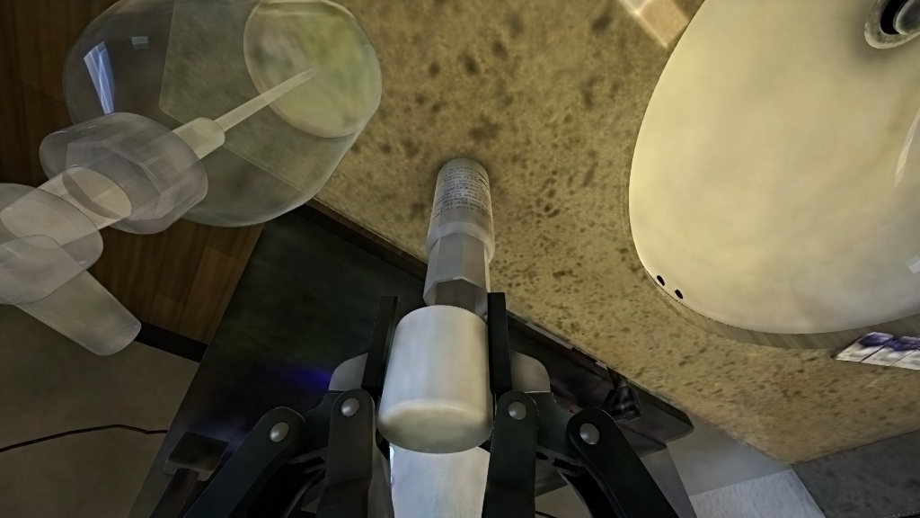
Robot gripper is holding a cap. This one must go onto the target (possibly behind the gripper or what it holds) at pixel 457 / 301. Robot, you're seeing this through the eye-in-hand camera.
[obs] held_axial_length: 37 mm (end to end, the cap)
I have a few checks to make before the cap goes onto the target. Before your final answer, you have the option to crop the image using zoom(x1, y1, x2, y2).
zoom(320, 190, 570, 440)
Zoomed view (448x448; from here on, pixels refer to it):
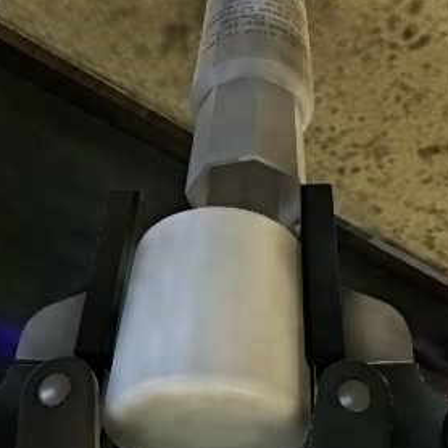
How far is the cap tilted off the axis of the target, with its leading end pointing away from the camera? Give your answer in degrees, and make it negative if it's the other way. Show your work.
If it were straight, the cap would be seen about 51° from end-on
It's seen about 52° from end-on
Its rear end leans 52 - 51 = 1° farther from the camera, so its leading end points closer to the camera
=> -1
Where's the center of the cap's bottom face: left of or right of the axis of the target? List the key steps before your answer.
Leading end at [221, 257], target at [246, 200]
Gap along the axis ≈ 22.2 mm
Pushed straight on, it lands at [227, 183]
Its miss has a component of 19.8 px left
Scale that way ≈ 4.14 px/mm
Offset = 19.8 / 4.14 = 4.8 mm
=> Left
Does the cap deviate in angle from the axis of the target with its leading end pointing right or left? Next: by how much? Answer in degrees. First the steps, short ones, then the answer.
Leading end at [221, 257]
30 mm back along its center line: [212, 398]
If it were straight, that would be at [210, 397]
The difference has a component of 2.1 px right
At about 5.82 px/mm, that's 2.1 / 5.82 = 0.4 mm
Its rear end leans asin(0.4 / 30) = 1° that way, so its leading end points left
=> Left, 1°
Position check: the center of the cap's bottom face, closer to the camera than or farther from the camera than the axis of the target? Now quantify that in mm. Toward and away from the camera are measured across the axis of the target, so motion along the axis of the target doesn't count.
Closer, 5.2 mm
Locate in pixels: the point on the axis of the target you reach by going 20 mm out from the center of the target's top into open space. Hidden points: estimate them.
[243, 266]
